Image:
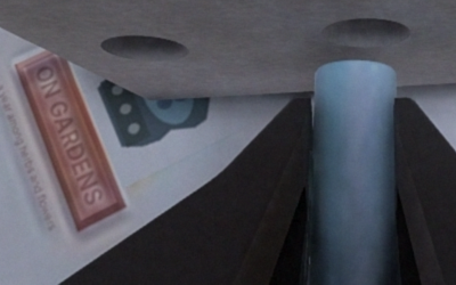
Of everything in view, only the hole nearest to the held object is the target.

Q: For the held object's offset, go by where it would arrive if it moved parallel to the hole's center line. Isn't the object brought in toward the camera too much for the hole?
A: No

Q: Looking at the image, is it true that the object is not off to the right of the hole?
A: Yes

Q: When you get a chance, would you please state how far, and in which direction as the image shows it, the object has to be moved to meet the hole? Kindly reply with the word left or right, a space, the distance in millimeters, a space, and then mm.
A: right 1.8 mm
